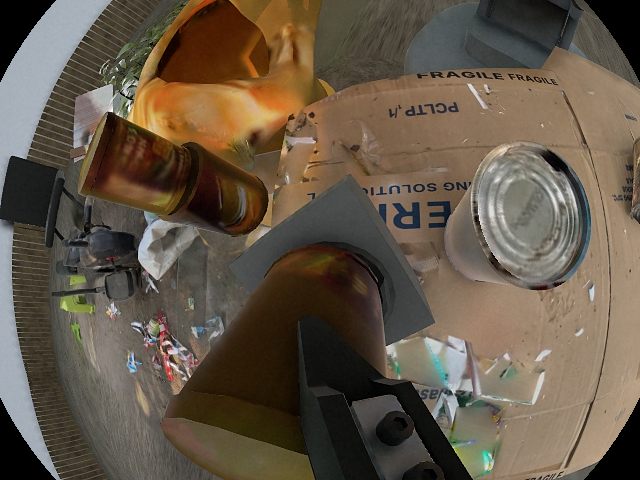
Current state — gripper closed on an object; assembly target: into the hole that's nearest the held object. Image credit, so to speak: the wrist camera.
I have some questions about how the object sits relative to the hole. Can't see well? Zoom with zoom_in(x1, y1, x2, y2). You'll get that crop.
zoom_in(170, 110, 540, 480)
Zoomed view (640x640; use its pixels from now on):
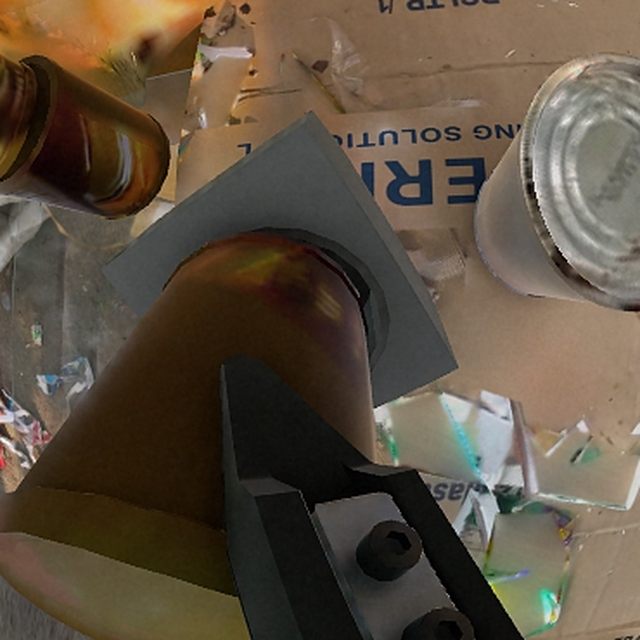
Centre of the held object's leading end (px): [263, 325]
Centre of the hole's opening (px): [282, 327]
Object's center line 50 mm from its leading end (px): [235, 427]
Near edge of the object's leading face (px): [284, 231]
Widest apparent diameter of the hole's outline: 191 px
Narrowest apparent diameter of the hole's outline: 157 px
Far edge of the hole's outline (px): [264, 396]
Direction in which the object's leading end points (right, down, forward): [0.15, -0.32, 0.94]
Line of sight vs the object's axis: 33°
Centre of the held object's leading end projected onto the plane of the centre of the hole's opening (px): [267, 309]
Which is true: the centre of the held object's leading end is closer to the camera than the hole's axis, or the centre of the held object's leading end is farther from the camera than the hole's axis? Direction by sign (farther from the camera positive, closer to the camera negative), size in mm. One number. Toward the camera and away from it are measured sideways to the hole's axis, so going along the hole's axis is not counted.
-6
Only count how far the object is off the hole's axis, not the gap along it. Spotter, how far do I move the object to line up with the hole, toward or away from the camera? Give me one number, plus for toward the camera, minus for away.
-6 mm
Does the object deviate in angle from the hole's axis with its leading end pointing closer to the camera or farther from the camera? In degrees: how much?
Farther, 1°
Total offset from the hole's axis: 9 mm
